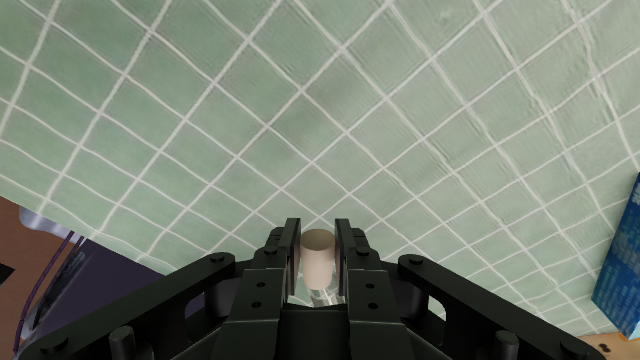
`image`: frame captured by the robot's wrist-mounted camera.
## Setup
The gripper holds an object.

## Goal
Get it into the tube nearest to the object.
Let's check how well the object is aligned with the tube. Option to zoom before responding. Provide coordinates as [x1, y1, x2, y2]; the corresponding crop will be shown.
[250, 210, 370, 330]
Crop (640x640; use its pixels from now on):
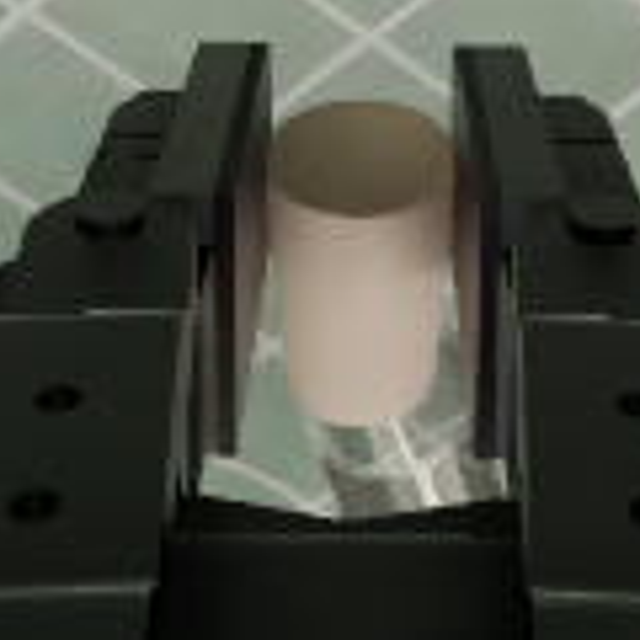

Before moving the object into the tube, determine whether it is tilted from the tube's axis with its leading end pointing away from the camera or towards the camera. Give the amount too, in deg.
7° towards

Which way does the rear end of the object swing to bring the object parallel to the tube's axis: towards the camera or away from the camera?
Towards

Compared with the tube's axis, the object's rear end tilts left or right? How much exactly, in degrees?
16° right

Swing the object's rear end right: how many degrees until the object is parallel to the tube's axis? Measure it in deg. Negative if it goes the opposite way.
-16
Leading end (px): (360,373)
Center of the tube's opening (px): (388,388)
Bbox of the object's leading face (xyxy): [284, 321, 435, 430]
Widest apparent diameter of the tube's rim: 166 px
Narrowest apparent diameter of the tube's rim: 138 px
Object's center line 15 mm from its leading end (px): (360,258)
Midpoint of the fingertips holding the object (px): (360,166)
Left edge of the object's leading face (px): (286,387)
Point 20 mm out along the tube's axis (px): (344,269)
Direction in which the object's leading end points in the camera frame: [-0.01, 0.90, 0.43]
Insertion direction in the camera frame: [0.22, 0.78, 0.59]
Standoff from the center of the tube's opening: 0.41 cm
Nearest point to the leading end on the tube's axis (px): (380,365)
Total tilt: 18°
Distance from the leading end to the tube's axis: 0.22 cm
